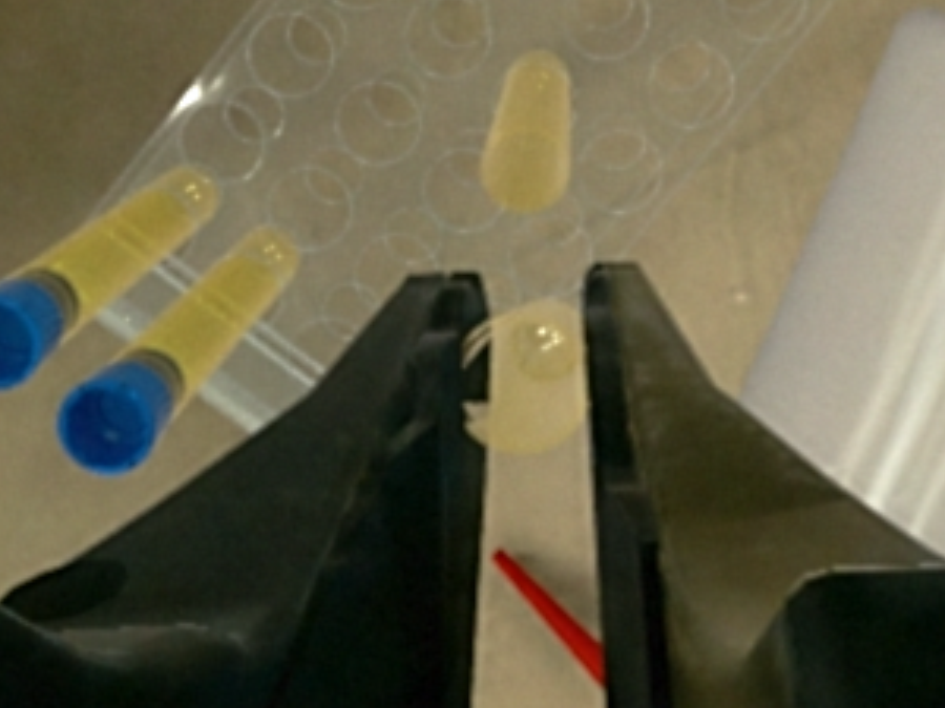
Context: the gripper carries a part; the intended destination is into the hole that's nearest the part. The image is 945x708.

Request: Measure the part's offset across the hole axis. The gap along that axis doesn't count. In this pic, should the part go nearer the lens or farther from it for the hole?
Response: Farther
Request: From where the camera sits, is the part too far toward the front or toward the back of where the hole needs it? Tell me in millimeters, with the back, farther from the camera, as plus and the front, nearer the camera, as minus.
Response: -2.5 mm
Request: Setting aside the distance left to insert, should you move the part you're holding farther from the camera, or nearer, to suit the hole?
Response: Farther
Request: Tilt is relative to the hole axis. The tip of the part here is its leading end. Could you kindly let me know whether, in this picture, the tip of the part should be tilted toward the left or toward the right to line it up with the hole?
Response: The tip should be tilted toward the left.
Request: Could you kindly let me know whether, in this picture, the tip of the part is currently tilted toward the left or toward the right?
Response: The tip is tilted toward the right.
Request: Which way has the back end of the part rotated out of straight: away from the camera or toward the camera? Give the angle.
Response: Toward the camera, 16°
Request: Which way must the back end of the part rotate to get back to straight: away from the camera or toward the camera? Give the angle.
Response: Away from the camera, 16°
